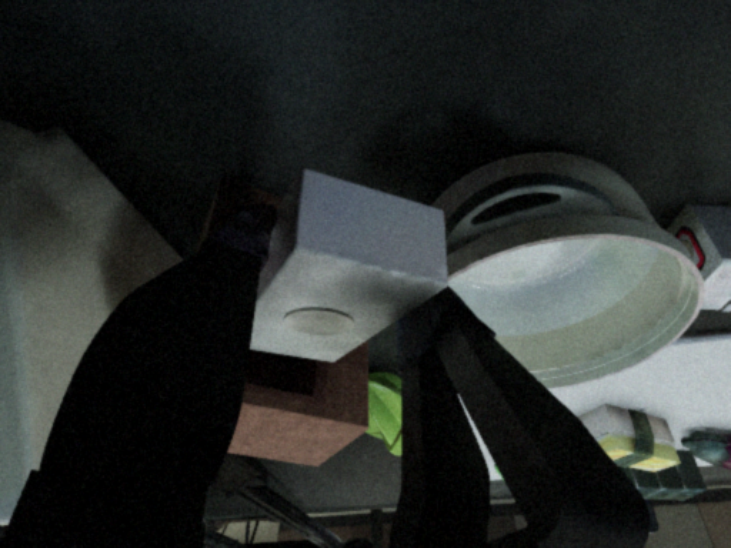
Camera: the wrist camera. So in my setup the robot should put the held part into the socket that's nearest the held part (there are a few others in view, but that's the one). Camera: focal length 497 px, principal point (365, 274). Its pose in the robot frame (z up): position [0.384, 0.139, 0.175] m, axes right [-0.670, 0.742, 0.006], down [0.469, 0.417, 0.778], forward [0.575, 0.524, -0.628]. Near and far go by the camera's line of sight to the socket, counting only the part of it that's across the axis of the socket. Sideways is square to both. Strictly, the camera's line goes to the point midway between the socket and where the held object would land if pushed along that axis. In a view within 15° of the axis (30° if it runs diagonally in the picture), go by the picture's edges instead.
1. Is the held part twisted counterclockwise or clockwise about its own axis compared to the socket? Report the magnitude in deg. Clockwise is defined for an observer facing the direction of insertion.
counterclockwise, 4°

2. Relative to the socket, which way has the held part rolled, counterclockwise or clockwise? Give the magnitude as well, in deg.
counterclockwise, 4°

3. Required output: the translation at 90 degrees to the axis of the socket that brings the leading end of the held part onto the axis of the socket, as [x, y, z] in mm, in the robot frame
[0.3, -1.2, 3.5]

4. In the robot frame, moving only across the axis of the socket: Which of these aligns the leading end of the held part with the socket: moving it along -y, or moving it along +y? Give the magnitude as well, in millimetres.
-y, 1 mm

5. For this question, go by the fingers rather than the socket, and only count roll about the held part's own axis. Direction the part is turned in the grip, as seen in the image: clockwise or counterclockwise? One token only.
counterclockwise

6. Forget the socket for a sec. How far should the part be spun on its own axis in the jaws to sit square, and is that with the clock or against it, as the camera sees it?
7 degrees with the clock

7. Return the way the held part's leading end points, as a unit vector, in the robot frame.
[0.94, 0.27, -0.21]

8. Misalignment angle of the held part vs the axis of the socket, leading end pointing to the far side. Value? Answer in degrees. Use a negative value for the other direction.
12

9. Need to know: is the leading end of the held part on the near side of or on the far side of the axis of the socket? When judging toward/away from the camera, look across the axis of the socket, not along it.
far side
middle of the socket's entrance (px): (264, 354)
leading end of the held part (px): (284, 324)
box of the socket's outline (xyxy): [200, 311, 317, 397]
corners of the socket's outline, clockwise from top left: (214, 311), (317, 338), (314, 397), (200, 373)
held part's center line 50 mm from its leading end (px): (340, 265)
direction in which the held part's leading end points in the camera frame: [-0.43, 0.39, 0.81]
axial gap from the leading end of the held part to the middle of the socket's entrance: 17 mm
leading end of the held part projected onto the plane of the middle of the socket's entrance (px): (268, 347)
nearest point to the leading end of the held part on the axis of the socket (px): (280, 332)
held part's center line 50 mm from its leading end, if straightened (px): (348, 236)
